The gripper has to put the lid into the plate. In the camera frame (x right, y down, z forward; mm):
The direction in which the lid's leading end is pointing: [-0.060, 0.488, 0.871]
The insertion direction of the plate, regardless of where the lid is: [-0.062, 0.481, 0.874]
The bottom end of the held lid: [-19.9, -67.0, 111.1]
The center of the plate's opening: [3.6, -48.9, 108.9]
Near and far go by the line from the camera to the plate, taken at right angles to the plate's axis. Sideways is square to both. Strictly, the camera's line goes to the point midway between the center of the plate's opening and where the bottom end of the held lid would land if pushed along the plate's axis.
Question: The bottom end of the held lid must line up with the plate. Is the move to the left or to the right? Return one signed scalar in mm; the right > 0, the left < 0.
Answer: 23.3
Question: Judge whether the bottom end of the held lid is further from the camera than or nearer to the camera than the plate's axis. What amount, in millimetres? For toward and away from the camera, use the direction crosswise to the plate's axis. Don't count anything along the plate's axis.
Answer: 17.8 mm further
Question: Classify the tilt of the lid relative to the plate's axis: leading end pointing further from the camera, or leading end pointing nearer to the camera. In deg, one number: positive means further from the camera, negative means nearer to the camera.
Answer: 0
